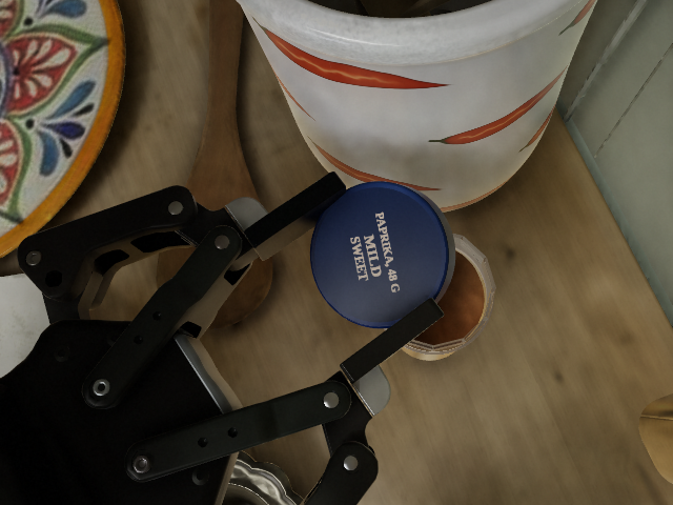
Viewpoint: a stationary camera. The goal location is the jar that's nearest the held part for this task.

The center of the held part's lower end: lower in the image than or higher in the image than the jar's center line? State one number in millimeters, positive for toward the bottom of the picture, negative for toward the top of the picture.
-11.0

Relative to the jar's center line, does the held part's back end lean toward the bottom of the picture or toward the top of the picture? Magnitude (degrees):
down, 14°

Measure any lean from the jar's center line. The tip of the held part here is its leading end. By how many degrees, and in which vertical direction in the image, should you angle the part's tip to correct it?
14° down

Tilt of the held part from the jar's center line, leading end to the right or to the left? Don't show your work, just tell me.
right

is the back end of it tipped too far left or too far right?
left
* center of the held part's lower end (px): (386, 254)
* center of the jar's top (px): (433, 287)
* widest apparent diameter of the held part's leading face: 141 px
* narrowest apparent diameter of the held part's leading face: 133 px
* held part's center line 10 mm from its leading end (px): (377, 254)

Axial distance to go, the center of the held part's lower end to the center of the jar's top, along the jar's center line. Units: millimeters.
Unclear from nearly end-on: about 0 to 22 mm. A look from the side would settle it.
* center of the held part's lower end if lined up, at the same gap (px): (433, 282)
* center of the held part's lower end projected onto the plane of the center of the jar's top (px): (387, 259)
